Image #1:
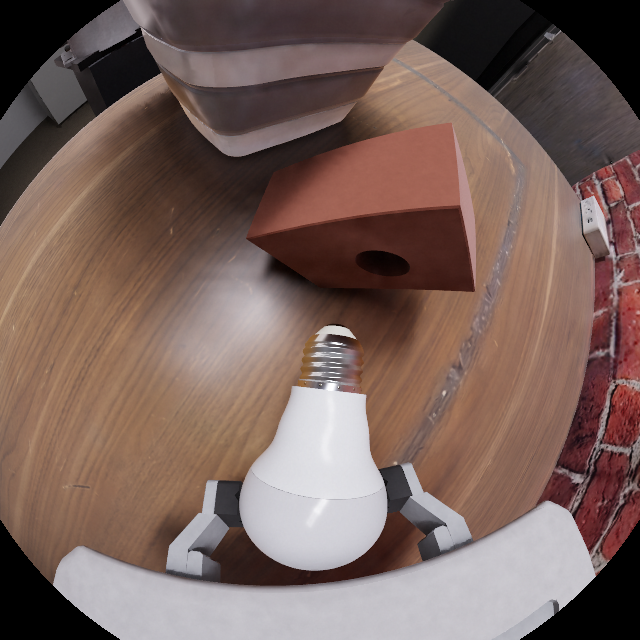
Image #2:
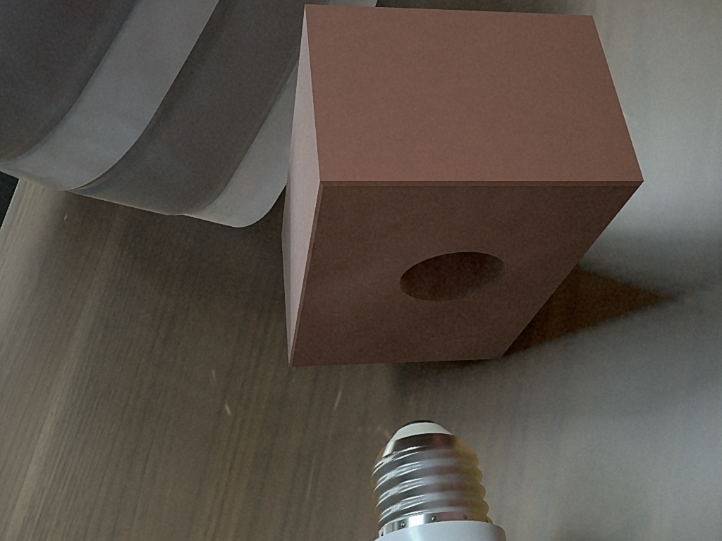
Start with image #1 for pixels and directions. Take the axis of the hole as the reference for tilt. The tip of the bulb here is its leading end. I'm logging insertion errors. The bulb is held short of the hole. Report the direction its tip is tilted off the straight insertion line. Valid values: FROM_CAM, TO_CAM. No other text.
FROM_CAM
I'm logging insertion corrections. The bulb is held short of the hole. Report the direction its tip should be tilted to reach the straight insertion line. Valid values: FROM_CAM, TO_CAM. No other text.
TO_CAM
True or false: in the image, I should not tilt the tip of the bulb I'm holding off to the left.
True
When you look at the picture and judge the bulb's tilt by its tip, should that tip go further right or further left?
The tip should go further right.
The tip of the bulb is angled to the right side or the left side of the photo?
It is angled to the left side.
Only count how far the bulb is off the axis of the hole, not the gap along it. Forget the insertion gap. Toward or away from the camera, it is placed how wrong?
Too much toward the camera
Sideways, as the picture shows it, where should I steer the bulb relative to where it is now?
Further right
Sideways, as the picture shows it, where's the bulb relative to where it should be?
Too far left
